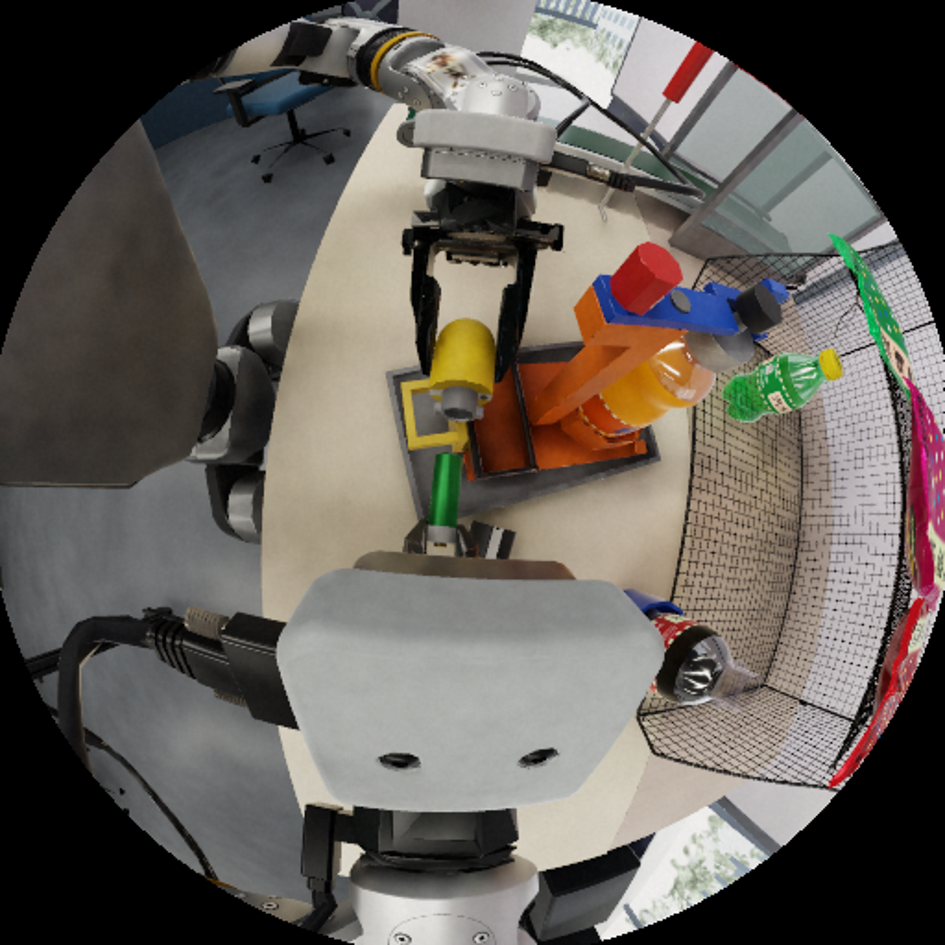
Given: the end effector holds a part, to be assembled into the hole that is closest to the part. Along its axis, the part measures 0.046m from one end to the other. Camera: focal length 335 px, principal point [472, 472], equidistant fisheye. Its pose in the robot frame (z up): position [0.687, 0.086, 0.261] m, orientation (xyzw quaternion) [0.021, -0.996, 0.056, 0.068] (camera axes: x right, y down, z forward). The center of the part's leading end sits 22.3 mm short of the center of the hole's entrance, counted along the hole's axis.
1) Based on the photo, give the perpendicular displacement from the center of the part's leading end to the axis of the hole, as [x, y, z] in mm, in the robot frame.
[-2.2, 0.0, 2.1]

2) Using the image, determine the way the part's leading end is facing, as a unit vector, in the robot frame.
[-0.07, -0.99, -0.09]

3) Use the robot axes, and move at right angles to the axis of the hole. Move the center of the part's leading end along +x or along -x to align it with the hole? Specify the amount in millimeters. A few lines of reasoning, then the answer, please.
Move right ≈ 2.3 mm, along [-1.00, 0.06, 0.06]
Move to the far side ≈ -2.0 mm, along [-0.05, 0.09, -0.99]
x: 2.3 × -1.0 + -2.0 × -0.05 = -2.2 mm
So: -x, 2.2 mm

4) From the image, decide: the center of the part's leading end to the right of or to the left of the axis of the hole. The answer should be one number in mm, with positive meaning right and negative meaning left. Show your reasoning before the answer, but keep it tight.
Leading end at [449, 456], hole at [458, 415]
Gap along the axis ≈ 22.3 mm
Pushed straight in, it lands at [453, 416]
Its miss has a component of 4.4 px left
Scale that way ≈ 1.89 px/mm
Offset = 4.4 / 1.89 = 2.3 mm
So: -2.3

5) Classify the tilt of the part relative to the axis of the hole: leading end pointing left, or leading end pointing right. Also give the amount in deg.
0°
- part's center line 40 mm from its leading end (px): [441, 534]
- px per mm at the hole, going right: 1.9
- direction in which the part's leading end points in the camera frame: [0.09, -0.97, 0.21]
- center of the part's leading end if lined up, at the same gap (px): [453, 455]
